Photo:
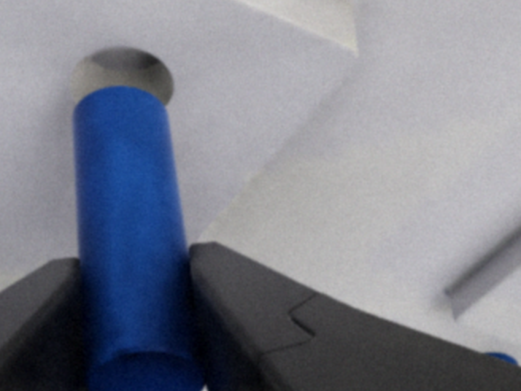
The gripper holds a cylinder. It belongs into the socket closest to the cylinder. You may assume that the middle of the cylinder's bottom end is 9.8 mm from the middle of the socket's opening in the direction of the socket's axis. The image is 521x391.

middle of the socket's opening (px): (121, 87)
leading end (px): (120, 119)
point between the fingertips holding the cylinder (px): (147, 271)
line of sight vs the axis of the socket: 42 degrees
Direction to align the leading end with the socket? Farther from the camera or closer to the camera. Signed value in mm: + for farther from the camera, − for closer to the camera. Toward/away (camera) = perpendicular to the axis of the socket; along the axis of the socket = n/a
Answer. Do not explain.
+1.9
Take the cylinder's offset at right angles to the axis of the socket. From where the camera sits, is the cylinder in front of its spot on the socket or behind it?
in front
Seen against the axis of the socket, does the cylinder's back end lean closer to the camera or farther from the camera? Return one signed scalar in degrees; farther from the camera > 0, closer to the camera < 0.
-1
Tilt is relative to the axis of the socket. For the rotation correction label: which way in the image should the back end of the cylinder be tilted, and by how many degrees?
Left, 6°
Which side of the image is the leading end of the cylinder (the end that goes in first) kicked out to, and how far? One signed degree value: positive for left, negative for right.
6°
